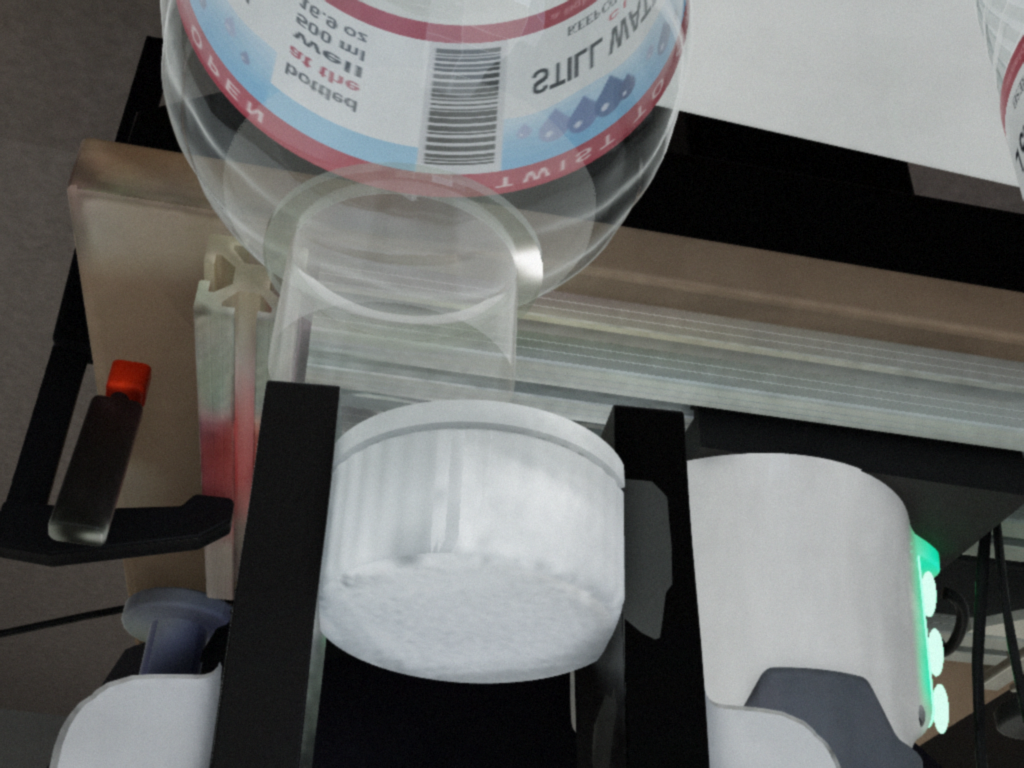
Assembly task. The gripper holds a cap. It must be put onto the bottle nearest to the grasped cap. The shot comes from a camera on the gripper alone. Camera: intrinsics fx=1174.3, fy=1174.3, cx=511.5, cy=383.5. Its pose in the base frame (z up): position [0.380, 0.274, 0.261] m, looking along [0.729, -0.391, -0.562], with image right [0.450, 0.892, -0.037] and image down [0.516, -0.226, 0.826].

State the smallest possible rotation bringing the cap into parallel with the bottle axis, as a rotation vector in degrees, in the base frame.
[1, 1, 0]
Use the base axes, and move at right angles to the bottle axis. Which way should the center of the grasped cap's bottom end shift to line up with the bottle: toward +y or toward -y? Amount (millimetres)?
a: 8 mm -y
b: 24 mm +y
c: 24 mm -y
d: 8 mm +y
a
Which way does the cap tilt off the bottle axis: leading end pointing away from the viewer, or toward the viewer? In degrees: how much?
1.1 degrees away
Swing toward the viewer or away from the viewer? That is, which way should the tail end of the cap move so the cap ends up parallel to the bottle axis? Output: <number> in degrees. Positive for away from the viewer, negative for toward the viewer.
+1.1
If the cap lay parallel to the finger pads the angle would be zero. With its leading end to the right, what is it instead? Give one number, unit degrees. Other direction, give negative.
+1.1
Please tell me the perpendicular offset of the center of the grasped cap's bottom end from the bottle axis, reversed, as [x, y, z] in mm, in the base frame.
[-4.4, -8.0, 0.0]
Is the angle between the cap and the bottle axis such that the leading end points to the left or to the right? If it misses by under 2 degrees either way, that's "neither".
neither
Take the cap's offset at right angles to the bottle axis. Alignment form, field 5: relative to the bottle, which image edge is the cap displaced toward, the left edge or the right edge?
Right edge
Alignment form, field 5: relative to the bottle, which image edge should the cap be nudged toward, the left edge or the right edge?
Left edge
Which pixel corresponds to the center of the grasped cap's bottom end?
(476, 485)
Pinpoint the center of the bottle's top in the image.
(403, 272)
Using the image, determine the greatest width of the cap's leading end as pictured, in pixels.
302
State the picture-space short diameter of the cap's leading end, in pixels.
154
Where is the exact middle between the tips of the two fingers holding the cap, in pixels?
(470, 452)
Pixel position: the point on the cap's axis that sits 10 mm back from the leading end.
(470, 582)
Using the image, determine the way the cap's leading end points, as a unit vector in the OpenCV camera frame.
[0.03, -0.82, 0.58]
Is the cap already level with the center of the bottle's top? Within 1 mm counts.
no
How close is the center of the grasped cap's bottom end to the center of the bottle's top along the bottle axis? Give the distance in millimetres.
25 mm
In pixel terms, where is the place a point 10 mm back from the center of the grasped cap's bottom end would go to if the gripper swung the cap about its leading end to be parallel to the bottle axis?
(470, 583)
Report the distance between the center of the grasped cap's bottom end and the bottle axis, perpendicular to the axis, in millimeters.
9
